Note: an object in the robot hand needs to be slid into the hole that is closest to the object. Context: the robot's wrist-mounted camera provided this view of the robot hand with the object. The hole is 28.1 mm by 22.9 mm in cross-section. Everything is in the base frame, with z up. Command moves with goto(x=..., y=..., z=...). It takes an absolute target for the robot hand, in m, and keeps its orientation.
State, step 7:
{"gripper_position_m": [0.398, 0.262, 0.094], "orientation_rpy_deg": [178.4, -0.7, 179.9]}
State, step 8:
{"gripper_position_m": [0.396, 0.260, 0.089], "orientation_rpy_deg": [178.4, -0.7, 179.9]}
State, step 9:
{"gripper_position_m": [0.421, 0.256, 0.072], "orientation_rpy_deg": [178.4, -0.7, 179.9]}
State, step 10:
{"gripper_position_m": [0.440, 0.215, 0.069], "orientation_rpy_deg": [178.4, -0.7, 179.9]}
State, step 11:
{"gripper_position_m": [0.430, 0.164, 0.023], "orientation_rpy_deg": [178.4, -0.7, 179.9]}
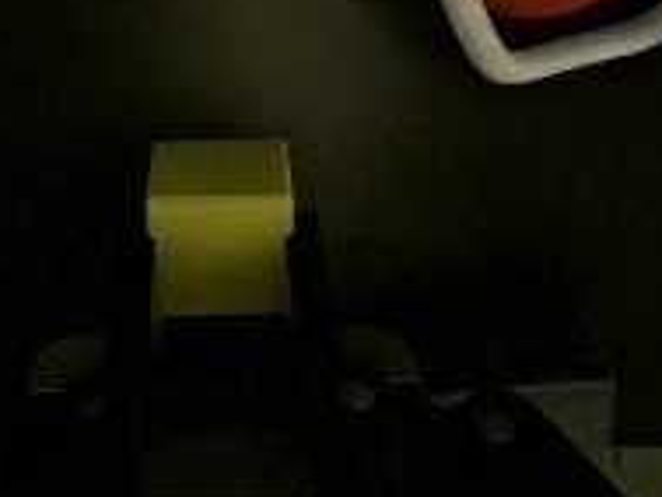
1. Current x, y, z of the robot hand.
[0.430, 0.164, 0.023]

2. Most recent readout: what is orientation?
[178.4, -0.7, 179.9]

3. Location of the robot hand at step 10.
[0.440, 0.215, 0.069]
